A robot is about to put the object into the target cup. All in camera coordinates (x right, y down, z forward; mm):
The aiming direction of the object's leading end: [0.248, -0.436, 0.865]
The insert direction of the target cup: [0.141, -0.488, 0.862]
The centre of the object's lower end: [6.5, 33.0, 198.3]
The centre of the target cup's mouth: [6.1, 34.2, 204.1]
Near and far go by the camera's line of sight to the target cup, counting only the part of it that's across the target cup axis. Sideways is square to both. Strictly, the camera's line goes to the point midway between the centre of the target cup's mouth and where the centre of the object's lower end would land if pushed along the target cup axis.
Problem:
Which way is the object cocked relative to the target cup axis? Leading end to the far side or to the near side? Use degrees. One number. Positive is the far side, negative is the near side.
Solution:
2

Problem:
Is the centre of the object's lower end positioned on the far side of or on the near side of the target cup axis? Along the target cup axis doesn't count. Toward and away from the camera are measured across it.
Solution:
Near side

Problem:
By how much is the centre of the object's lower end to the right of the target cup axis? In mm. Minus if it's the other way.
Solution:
0

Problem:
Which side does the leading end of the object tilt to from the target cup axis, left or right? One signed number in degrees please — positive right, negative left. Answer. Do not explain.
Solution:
7
